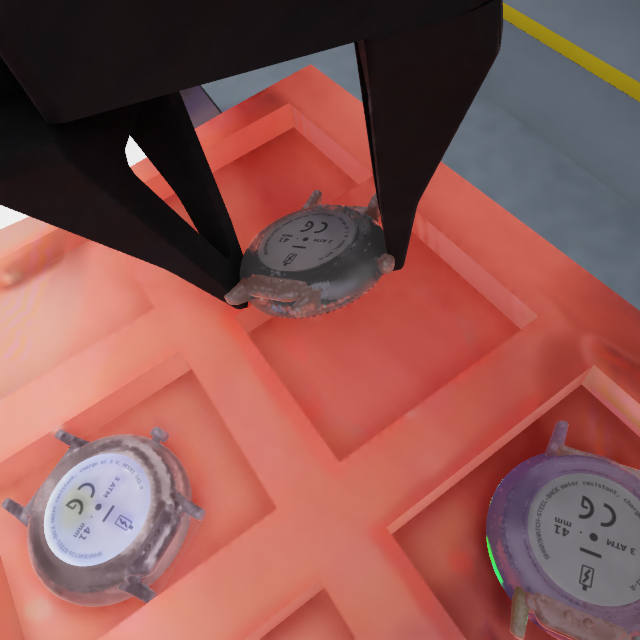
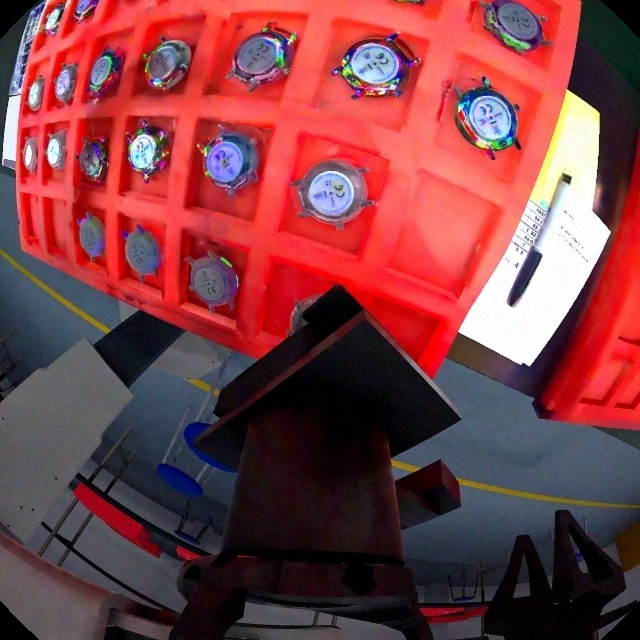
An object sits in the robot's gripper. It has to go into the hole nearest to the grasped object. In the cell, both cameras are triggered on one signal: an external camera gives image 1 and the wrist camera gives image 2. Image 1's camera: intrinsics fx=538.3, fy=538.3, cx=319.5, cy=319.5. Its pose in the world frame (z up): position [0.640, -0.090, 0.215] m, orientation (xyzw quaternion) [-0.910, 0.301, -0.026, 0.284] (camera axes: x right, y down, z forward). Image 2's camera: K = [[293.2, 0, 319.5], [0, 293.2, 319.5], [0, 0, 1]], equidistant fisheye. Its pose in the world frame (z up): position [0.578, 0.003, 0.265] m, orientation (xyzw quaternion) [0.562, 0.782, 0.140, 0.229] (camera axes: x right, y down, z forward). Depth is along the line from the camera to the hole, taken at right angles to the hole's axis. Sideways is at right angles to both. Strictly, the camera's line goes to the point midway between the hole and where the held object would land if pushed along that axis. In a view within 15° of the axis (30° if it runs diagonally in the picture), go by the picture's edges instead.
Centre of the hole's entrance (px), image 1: (379, 316)
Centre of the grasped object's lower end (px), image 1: (316, 269)
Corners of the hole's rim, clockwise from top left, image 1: (231, 316), (409, 205), (540, 316), (339, 463)
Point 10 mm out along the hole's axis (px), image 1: (378, 296)
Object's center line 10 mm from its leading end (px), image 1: (306, 241)
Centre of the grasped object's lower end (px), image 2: (321, 320)
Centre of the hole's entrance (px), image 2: (297, 313)
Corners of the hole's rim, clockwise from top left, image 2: (271, 259), (348, 285), (321, 361), (256, 337)
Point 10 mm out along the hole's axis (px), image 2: (294, 320)
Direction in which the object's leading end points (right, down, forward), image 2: [-0.07, -0.57, 0.82]
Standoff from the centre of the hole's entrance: 10.3 mm
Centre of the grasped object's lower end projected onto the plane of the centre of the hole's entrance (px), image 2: (324, 313)
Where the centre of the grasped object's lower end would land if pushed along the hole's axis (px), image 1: (320, 290)

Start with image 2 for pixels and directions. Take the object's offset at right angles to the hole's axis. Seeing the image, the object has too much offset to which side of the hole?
The right

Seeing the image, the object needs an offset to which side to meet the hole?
The left

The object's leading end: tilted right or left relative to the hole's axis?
Left

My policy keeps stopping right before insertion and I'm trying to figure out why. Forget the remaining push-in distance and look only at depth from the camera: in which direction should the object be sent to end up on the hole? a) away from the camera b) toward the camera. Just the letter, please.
a

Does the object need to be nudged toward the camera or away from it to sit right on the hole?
Away from it
